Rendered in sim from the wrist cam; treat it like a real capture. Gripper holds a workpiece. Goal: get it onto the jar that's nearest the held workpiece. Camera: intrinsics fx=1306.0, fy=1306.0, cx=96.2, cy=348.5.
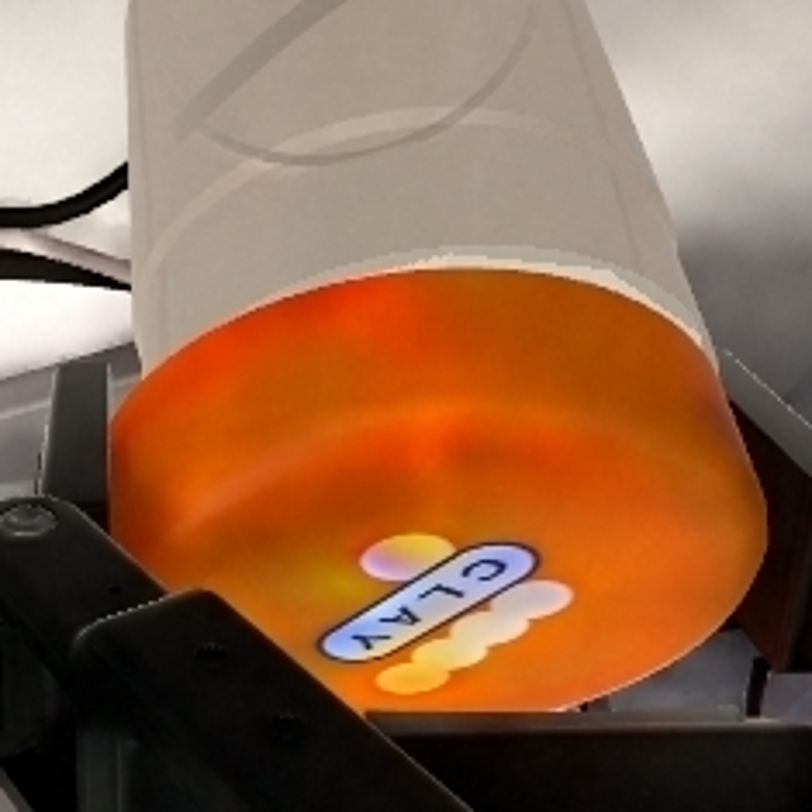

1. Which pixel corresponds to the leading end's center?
(399, 469)
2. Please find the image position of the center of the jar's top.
(423, 441)
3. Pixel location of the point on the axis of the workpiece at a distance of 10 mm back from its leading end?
(413, 543)
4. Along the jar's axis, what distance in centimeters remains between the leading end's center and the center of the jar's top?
0.3 cm
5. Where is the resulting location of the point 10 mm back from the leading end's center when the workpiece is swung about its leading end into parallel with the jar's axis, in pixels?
(412, 542)
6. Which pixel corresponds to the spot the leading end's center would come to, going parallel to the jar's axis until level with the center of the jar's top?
(395, 447)
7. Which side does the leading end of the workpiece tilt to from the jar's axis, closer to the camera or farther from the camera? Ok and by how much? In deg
0.8° closer
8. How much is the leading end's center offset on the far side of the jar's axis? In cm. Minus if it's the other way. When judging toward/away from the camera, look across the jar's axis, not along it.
0.0
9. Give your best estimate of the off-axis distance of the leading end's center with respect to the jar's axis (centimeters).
0.3
